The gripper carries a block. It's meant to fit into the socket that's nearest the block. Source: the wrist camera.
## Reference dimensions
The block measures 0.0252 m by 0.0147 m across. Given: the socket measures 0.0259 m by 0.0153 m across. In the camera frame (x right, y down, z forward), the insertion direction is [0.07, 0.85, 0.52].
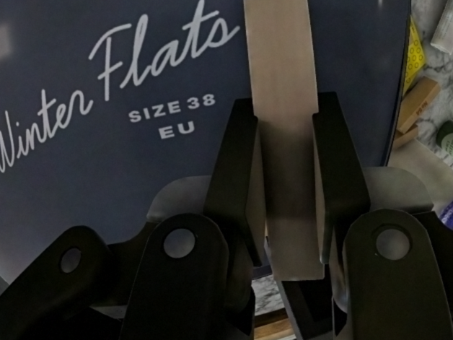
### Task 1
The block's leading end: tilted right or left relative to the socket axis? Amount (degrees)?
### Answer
5° right
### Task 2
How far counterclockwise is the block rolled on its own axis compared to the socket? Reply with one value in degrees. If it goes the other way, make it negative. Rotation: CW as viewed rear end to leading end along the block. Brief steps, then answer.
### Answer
Across its leading end, its midline runs from (277, 256) to (321, 254)
Matched to the socket, that would run from (277, 261) to (320, 250)
So it's rolled about 20° clockwise
Answer: -20
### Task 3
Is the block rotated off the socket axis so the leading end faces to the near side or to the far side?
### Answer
Near side
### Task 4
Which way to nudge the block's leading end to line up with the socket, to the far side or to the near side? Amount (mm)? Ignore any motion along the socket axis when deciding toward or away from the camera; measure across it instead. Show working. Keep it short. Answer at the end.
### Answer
Leading end at (299, 256), socket at (320, 290)
Gap along the axis ≈ 30.3 mm
Pushed straight in, it lands at (298, 292)
Its miss has a component of 3.8 px to the near side
Scale that way ≈ 2.06 px/mm
Offset = 3.8 / 2.06 = 1.8 mm
Answer: 1.8 mm to the far side
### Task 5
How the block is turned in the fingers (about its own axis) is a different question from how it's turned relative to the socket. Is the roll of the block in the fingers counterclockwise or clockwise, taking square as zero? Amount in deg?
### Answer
1° clockwise
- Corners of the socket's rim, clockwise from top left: (293, 271), (325, 261), (349, 308), (314, 322)
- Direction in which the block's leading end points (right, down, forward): [0.09, 0.98, 0.17]
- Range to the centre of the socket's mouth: 11.4 cm
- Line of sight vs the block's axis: 53°
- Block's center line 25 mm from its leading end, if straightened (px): (299, 204)
